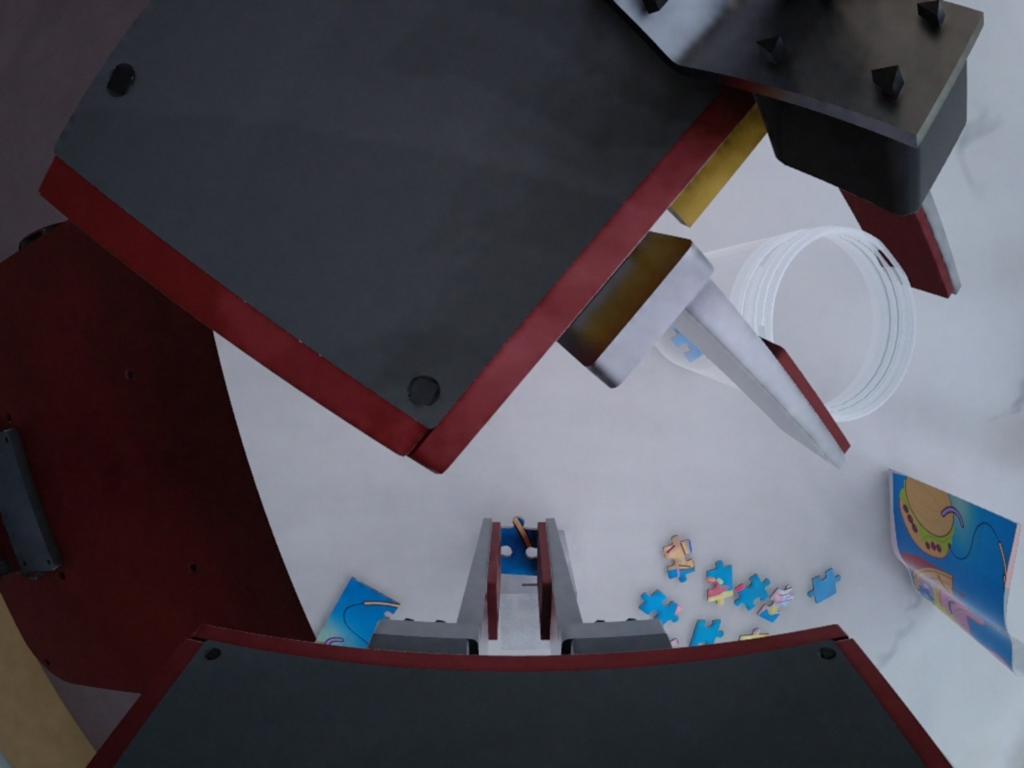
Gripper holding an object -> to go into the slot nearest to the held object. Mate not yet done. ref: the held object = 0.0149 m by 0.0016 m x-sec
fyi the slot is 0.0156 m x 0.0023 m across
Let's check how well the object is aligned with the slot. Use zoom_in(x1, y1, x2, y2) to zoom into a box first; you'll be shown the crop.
zoom_in(450, 500, 590, 640)
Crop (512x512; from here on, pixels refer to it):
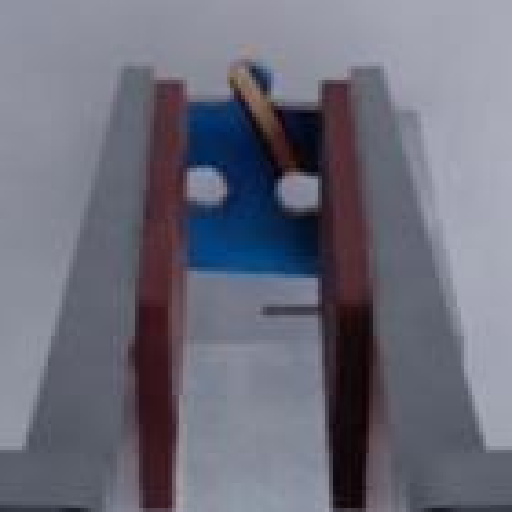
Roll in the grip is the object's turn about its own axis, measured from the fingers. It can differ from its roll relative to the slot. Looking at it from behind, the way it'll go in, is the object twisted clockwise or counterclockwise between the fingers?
clockwise
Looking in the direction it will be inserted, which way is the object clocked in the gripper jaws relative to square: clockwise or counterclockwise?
Clockwise
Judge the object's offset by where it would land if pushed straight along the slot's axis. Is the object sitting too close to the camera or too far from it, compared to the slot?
Too close
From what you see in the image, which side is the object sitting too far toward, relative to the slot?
The left
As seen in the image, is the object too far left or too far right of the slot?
Too far left
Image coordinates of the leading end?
(251, 270)
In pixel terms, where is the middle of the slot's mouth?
(334, 309)
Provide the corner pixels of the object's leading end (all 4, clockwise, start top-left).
(182, 262), (323, 271), (322, 279), (180, 270)
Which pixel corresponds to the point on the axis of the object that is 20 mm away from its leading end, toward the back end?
(251, 104)
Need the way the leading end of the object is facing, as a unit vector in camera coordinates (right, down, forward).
[0.01, 0.98, 0.20]
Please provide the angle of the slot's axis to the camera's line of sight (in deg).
59 degrees
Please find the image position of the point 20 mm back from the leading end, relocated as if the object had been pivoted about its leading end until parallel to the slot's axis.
(249, 100)
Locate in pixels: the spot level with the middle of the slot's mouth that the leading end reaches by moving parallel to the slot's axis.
(252, 348)
